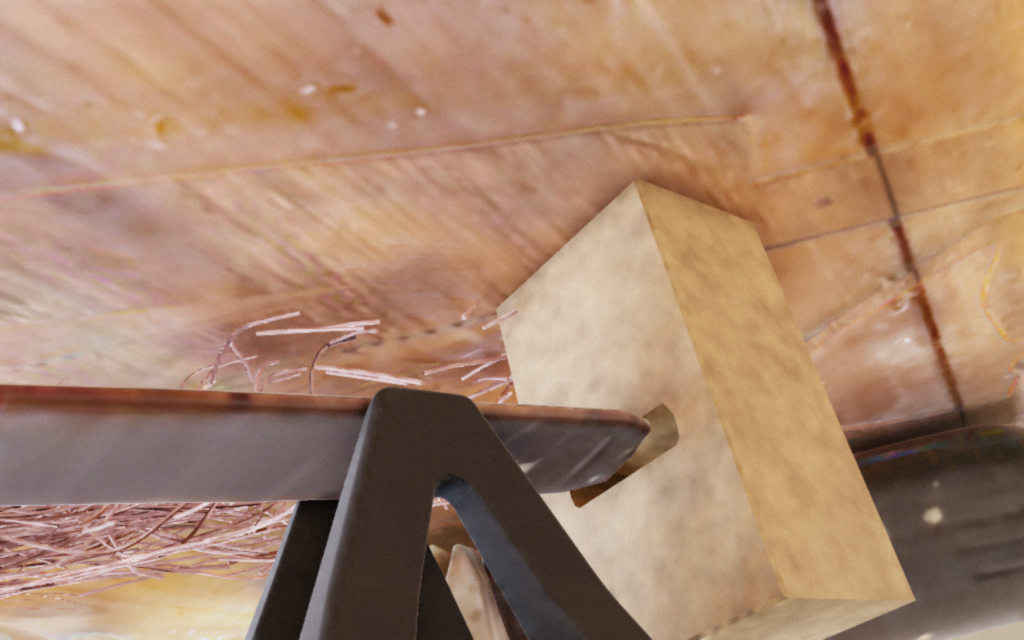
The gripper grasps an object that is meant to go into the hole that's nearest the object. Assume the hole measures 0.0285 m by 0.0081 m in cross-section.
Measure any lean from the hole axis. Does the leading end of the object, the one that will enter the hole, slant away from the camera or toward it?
toward
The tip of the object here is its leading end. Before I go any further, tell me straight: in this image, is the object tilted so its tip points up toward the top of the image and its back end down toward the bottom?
Yes
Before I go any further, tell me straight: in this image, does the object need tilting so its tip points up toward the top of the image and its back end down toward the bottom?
No
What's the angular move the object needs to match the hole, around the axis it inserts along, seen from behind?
6 degrees clockwise
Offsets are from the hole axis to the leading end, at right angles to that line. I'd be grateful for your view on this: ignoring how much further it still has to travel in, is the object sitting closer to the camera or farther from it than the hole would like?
closer
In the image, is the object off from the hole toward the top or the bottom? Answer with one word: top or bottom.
top
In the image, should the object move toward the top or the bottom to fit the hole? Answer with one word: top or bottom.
bottom
